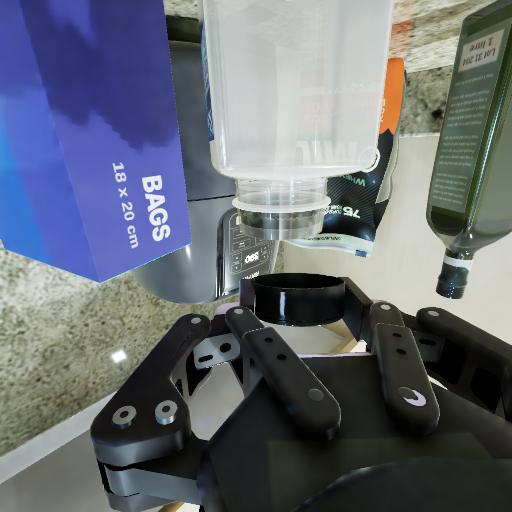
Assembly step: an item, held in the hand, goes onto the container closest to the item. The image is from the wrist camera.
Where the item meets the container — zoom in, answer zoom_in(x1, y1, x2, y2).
zoom_in(200, 120, 410, 330)
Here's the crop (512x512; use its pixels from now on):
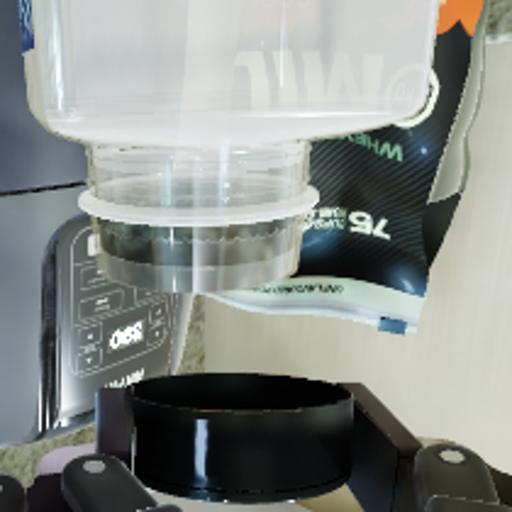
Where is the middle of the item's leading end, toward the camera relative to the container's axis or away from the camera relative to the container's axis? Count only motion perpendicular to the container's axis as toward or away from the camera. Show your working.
Leading end at (234, 389), container at (196, 262)
Gap along the axis ≈ 28.0 mm
Pushed straight on, it lands at (237, 277)
Its miss has a component of 15.2 px toward the camera
Scale that way ≈ 1.2 px/mm
Offset = 15.2 / 1.2 = 12.7 mm
=> Toward
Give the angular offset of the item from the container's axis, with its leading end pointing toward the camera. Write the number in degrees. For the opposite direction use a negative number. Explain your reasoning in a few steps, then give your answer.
Leading end at (234, 389)
10 mm back along its center line: (234, 429)
If it were straight, that would be at (233, 425)
The difference has a component of 5.8 px toward the camera
At about 2.05 px/mm, that's 5.8 / 2.05 = 2.8 mm
Its tail end leans asin(2.8 / 10) = 16° that way, so its leading end points away from the camera
=> -16
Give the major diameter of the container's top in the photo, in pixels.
201 px
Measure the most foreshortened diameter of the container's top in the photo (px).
55 px
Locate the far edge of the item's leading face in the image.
(232, 372)
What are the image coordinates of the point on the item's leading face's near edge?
(238, 412)
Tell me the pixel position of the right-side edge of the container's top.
(299, 262)
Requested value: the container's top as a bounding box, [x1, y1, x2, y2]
[97, 238, 298, 293]
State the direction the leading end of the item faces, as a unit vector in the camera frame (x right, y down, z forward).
[-0.01, -1.00, -0.09]
